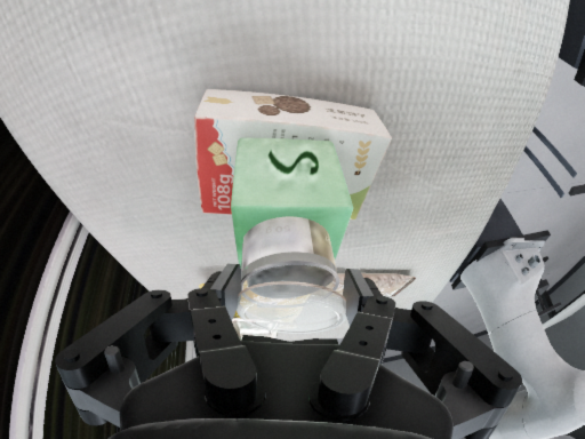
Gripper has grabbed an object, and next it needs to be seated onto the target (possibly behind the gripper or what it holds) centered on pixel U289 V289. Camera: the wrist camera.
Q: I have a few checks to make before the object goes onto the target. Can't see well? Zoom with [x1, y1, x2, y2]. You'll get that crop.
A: [220, 180, 400, 360]
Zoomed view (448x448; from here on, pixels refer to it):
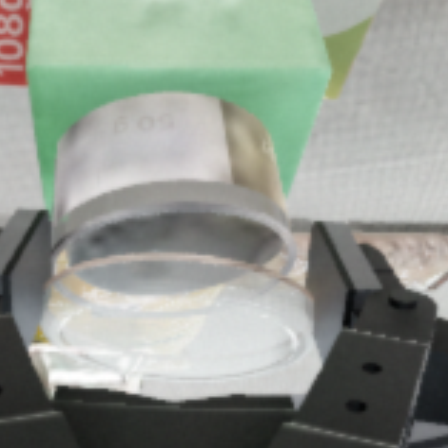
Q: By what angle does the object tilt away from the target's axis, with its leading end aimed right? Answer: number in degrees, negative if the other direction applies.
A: 8
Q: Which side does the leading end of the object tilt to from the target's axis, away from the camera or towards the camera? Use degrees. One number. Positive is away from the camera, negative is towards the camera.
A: -1
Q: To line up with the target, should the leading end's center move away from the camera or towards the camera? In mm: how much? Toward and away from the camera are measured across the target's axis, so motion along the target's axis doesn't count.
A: 0 mm
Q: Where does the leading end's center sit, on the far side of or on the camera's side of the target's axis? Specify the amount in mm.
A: 0 mm
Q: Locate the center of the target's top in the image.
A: (173, 272)
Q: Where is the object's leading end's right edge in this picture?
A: (317, 316)
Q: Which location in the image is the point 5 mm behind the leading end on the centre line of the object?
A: (178, 333)
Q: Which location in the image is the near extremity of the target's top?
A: (167, 208)
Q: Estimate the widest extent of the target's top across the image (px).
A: 253 px
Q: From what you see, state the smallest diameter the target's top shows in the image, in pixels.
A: 111 px
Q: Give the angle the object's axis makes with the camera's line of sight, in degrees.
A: 68°
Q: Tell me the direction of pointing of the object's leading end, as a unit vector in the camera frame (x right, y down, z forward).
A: [0.05, -0.77, 0.63]
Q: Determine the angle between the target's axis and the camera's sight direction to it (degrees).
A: 64°
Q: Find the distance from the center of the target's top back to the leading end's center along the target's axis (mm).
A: 11 mm
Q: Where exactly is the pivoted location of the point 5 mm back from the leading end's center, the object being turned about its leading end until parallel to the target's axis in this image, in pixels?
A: (181, 333)
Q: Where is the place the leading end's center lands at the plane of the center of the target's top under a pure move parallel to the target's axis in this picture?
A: (175, 272)
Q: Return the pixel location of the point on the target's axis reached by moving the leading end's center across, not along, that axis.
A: (176, 314)
